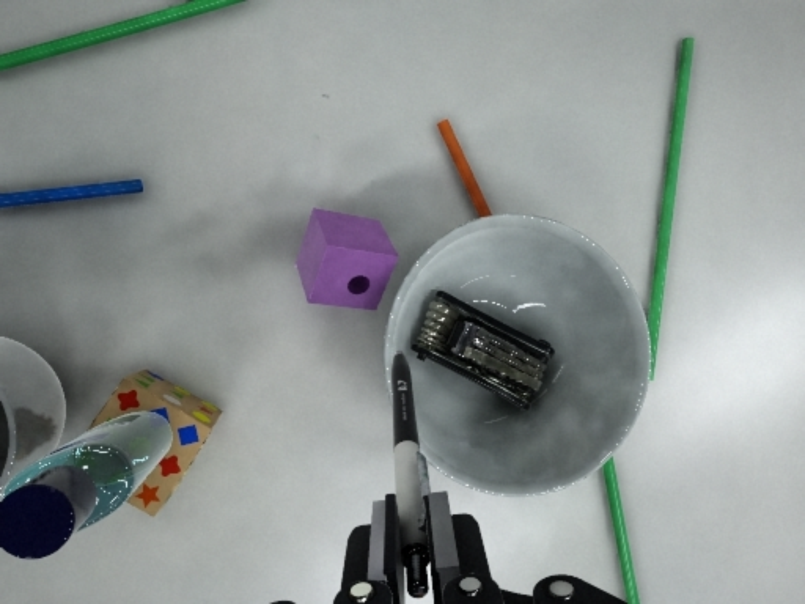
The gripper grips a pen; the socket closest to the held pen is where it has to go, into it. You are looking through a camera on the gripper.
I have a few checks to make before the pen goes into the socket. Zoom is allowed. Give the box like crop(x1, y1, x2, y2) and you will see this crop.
crop(260, 210, 470, 420)
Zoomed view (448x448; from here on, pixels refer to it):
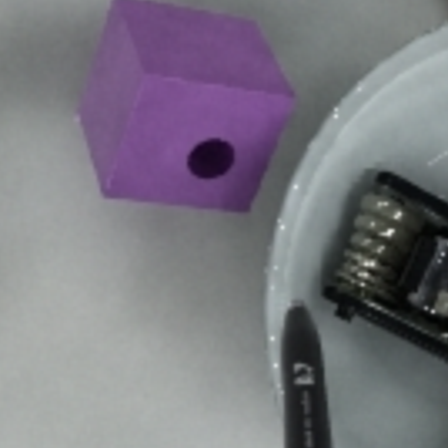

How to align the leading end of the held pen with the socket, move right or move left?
left

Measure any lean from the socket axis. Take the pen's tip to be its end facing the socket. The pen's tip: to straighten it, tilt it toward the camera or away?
Toward, by 22°.

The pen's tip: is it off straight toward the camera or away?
Away, by 22°.

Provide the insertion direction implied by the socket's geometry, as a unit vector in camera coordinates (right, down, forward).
[-0.30, -0.61, 0.74]

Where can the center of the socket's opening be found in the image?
(211, 159)

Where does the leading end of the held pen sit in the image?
(297, 305)

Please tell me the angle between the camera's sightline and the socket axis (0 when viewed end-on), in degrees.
39 deg

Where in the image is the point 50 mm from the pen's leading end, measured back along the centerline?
(306, 426)

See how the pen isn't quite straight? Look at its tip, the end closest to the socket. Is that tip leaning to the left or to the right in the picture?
Right

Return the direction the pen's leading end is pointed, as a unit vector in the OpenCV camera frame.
[-0.04, -0.36, 0.93]

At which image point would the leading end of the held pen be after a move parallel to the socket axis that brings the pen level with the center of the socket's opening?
(231, 153)
